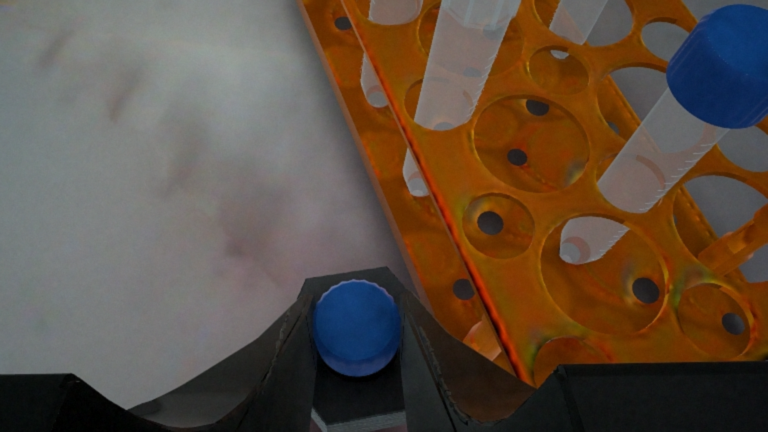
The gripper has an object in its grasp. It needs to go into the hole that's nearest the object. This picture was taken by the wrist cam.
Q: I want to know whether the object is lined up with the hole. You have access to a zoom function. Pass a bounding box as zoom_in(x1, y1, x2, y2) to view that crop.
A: zoom_in(280, 290, 420, 430)
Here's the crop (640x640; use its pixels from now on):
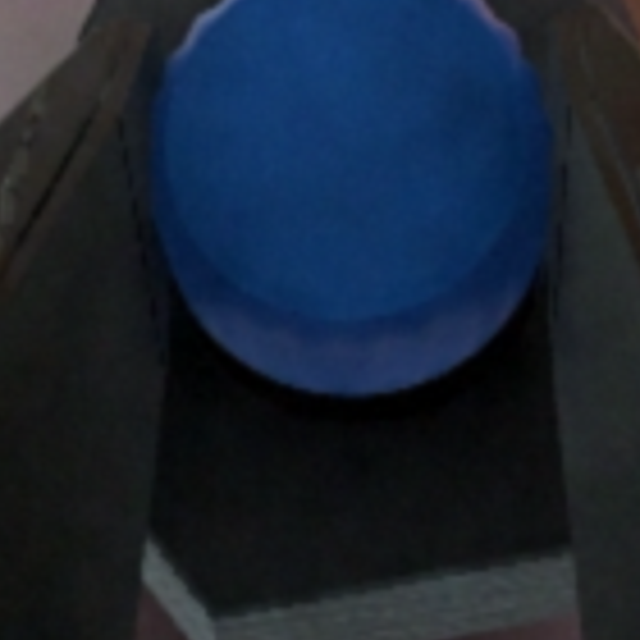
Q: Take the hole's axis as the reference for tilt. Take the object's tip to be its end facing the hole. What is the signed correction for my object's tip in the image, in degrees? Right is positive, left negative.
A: -3.3°
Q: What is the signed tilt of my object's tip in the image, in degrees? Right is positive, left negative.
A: 3.3°
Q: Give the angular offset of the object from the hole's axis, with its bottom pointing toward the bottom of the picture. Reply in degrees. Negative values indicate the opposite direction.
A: -1.5
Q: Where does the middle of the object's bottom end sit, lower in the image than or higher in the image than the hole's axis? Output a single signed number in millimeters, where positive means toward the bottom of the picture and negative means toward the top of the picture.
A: +0.8
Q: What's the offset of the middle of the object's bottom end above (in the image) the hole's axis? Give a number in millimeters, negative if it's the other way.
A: -0.8
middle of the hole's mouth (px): [358, 230]
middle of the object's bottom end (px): [355, 197]
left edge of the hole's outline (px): [167, 226]
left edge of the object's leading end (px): [161, 197]
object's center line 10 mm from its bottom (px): [348, 149]
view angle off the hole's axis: 15.1°
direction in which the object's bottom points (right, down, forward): [-0.01, 0.43, 0.90]
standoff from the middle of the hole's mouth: 9.7 mm
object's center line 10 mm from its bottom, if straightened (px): [359, 145]
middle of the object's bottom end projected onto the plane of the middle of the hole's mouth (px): [350, 243]
